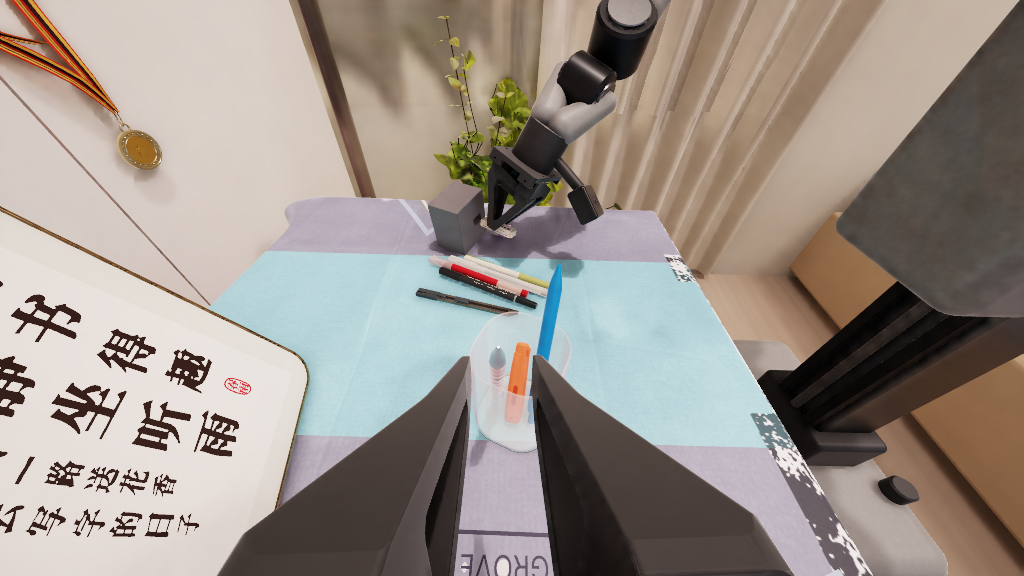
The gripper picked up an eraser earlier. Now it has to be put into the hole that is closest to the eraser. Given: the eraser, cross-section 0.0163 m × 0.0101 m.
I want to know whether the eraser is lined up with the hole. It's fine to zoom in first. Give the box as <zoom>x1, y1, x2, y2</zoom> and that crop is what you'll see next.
<zoom>460, 170, 560, 270</zoom>
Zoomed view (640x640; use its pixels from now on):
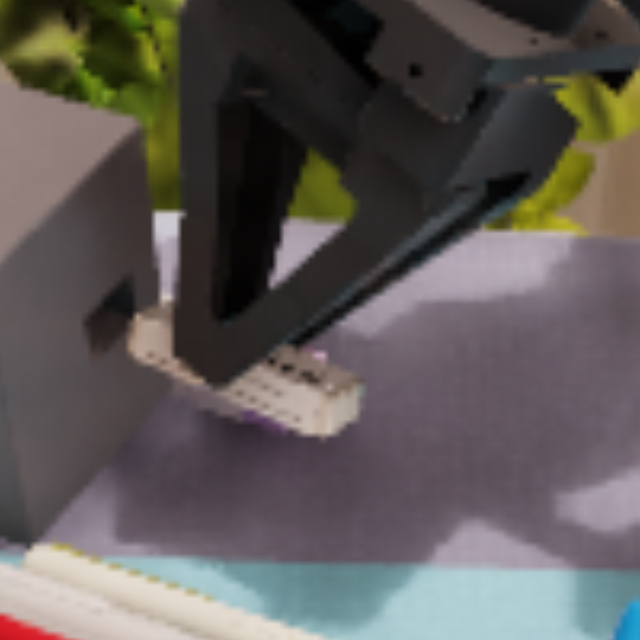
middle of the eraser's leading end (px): (149, 324)
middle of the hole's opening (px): (111, 319)
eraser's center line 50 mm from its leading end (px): (341, 408)
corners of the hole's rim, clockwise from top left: (130, 271), (136, 318), (91, 367), (84, 319)
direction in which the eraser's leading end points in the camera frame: [-0.86, -0.42, 0.29]
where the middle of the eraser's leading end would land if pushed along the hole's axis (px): (111, 312)
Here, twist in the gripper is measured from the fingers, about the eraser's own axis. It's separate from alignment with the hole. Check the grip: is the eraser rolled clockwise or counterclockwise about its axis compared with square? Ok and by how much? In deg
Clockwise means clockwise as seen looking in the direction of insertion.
Hard to tell from this view: somewhere between 4.0° clockwise and 37.0° counterclockwise. I'd look again from closer, or from another side.
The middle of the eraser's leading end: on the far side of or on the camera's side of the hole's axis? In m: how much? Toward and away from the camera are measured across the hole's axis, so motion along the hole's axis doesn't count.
Unclear from this view: somewhere between 0.007 m to the camera's side and 0.005 m to the far side. A closer look or another angle would help.
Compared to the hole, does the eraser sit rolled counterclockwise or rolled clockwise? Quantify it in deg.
Hard to tell from this view: somewhere between 30.0° clockwise and 11.0° counterclockwise. I'd look again from closer, or from another side.
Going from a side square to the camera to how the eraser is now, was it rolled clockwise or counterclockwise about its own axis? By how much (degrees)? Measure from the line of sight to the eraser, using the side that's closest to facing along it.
Hard to tell from this view: probably between 8.0° counterclockwise and 49.0° counterclockwise. A closer look or another angle would help.
